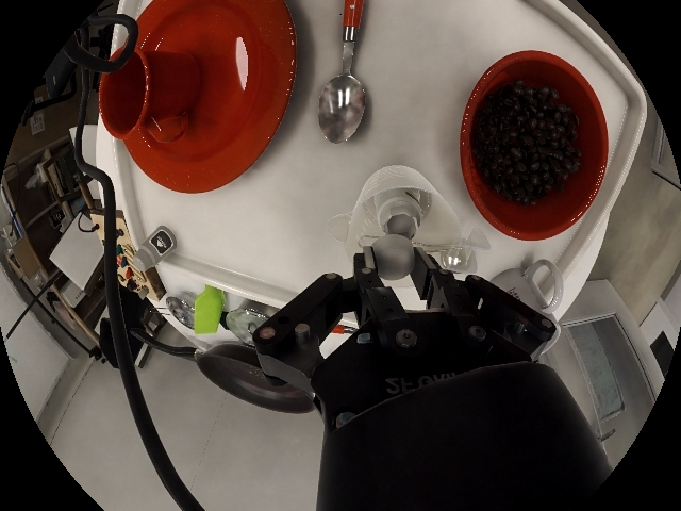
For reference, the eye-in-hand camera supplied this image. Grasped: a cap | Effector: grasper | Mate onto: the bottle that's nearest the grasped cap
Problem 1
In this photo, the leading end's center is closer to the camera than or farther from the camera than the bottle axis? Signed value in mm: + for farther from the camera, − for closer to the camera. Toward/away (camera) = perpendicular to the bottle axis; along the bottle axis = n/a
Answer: 11.4
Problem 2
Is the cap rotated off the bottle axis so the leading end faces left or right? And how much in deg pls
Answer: left, 5.6°
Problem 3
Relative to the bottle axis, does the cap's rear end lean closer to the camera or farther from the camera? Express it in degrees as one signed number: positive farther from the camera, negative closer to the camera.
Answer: 6.1
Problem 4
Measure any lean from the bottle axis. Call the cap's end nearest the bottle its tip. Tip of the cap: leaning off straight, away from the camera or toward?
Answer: Toward
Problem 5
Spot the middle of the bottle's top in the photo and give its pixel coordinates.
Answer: [401, 227]
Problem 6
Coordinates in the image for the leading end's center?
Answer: [391, 252]
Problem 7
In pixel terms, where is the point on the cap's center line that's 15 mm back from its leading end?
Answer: [394, 267]
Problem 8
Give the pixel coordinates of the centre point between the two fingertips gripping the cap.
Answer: [390, 259]
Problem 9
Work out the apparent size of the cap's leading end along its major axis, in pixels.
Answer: 45 px
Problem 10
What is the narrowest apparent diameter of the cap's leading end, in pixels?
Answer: 34 px
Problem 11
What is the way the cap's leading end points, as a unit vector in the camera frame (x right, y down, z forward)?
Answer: [0.03, -0.65, 0.76]
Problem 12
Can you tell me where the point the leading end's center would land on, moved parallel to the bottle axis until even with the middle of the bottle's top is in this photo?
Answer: [390, 241]
